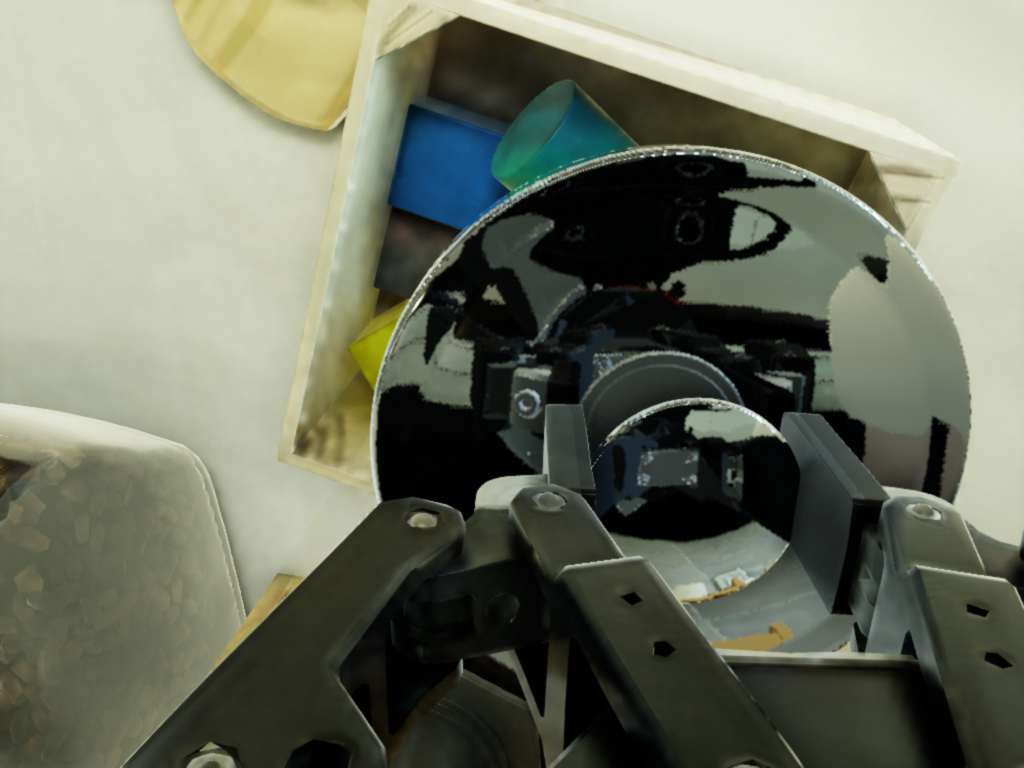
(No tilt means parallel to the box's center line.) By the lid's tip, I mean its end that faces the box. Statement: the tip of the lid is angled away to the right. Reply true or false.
false
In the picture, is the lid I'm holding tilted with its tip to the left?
Yes
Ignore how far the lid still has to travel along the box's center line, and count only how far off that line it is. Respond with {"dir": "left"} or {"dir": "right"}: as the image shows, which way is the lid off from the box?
{"dir": "right"}
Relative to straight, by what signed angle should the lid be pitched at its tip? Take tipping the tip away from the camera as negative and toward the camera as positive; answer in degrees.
+9°
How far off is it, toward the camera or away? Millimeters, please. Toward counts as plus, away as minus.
-13.4 mm
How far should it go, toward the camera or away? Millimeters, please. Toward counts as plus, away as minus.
+13.4 mm
